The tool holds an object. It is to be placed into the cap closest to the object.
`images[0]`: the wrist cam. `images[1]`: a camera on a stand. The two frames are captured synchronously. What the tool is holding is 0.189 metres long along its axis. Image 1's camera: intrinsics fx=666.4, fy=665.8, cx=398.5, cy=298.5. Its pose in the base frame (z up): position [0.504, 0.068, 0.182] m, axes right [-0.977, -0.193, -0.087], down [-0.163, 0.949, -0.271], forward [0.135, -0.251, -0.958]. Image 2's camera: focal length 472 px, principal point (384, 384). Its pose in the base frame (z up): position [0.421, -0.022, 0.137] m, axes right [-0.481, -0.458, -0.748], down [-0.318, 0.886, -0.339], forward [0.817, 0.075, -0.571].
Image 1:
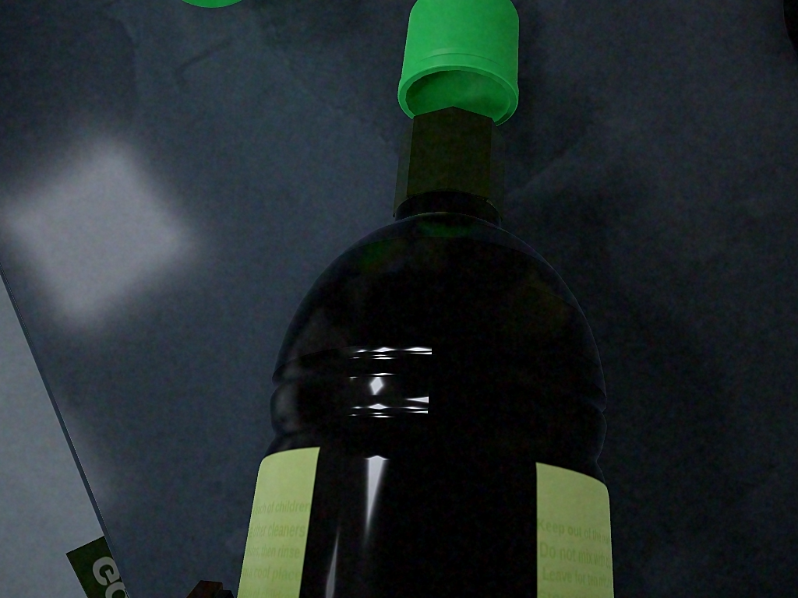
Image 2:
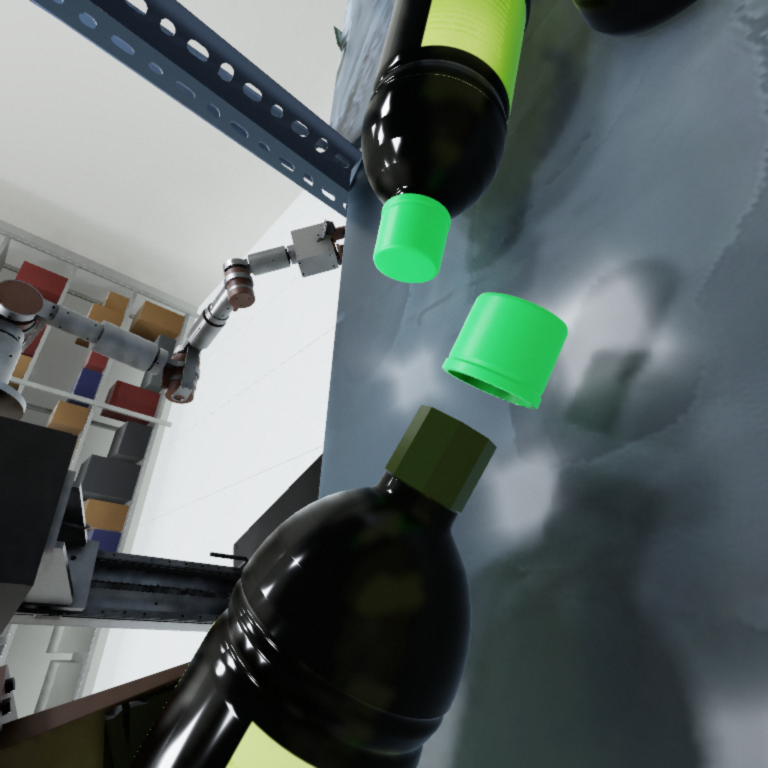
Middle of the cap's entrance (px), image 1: (457, 102)
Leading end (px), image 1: (452, 140)
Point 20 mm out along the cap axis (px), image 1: (451, 173)
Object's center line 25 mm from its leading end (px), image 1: (446, 231)
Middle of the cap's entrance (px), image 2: (488, 388)
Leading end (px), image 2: (458, 425)
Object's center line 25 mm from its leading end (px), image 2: (416, 501)
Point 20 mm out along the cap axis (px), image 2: (460, 449)
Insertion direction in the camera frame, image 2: [0.42, -0.91, 0.02]
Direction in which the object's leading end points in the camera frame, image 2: [0.50, -0.86, 0.11]
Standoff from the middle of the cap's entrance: 13.7 mm
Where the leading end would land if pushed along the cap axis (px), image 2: (478, 382)
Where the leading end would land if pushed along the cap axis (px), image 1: (456, 91)
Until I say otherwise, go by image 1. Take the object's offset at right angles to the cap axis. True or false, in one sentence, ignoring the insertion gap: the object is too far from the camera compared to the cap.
False, it is not too far from the camera.
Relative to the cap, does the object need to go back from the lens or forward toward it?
Back from the lens, 4.7 mm.
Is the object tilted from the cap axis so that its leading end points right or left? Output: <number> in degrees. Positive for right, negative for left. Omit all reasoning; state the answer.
-1
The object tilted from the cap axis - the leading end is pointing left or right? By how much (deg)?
1° left
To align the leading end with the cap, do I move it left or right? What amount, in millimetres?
0.3 mm right
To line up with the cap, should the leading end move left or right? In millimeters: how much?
0.3 mm right
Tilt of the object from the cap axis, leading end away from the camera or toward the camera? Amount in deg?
7° away
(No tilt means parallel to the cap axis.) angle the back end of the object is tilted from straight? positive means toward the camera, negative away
+7°
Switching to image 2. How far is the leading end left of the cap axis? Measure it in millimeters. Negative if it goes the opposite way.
3.3
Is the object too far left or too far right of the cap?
left
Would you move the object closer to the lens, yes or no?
No
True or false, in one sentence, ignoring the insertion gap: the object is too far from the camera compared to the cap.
False, it is not too far from the camera.
